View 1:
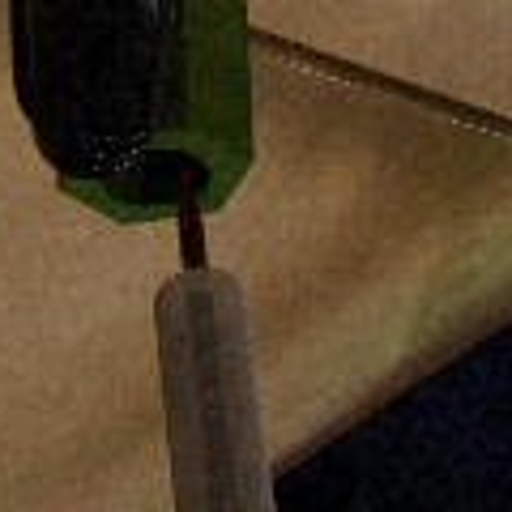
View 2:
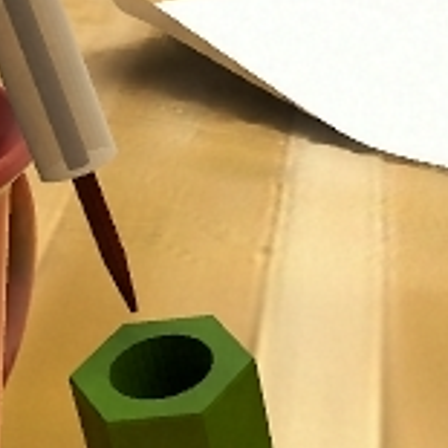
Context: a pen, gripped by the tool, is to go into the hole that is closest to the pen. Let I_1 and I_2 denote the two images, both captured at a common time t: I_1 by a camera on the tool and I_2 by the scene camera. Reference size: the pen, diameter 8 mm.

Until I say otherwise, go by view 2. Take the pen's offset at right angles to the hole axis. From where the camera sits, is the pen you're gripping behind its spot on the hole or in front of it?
Behind
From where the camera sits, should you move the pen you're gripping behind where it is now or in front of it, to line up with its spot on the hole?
In front
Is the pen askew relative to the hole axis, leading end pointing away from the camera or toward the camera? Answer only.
Toward
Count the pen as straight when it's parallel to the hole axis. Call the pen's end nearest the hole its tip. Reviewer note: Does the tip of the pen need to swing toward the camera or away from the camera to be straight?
The tip needs to swing 15° away from the camera.
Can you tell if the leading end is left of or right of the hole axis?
Left
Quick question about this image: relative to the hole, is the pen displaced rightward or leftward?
It's displaced leftward.
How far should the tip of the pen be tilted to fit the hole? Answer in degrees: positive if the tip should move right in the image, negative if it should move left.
-7°
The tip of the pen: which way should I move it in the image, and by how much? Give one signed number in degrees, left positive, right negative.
7°
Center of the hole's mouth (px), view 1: (154, 178)
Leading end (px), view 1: (184, 173)
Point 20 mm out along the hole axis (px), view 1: (161, 369)
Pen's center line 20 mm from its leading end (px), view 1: (203, 333)
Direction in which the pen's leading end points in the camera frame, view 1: [0.00, -0.78, 0.63]
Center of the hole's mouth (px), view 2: (160, 366)
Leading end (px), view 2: (134, 311)
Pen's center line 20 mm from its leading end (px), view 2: (64, 127)
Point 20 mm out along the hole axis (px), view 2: (121, 195)
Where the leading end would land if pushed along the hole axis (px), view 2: (140, 335)
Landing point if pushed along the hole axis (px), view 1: (183, 144)
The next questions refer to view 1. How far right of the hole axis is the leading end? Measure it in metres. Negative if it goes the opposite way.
0.0027
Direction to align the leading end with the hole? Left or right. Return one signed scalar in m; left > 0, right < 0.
0.0027
